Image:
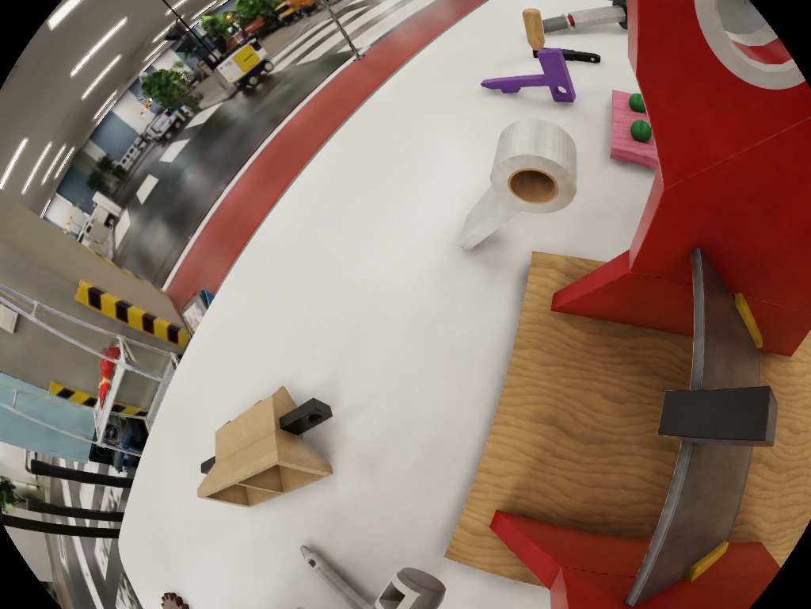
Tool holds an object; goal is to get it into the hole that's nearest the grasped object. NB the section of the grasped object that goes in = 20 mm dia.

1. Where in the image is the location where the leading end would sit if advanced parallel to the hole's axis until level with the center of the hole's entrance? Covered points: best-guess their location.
(533, 185)
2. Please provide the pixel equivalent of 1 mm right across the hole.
2.2
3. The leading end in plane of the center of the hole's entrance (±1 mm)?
no
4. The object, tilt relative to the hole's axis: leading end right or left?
right
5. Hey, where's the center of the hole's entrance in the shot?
(532, 186)
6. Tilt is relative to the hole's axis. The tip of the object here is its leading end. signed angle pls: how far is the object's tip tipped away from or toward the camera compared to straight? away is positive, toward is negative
+11°
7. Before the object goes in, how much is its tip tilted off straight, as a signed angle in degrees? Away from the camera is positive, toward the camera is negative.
+11°
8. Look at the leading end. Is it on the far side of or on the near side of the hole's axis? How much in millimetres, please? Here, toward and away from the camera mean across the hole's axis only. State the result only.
1 mm to the near side
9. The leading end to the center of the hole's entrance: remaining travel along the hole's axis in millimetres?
160 mm
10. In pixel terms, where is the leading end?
(424, 579)
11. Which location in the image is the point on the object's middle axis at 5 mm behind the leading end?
(417, 589)
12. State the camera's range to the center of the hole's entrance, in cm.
14.5 cm
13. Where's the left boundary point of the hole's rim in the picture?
(510, 183)
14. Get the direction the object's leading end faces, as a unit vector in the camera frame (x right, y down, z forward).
[0.47, -0.79, 0.39]
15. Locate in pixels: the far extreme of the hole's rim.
(531, 201)
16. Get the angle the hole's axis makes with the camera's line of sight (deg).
48
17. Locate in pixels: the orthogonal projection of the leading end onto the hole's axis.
(424, 578)
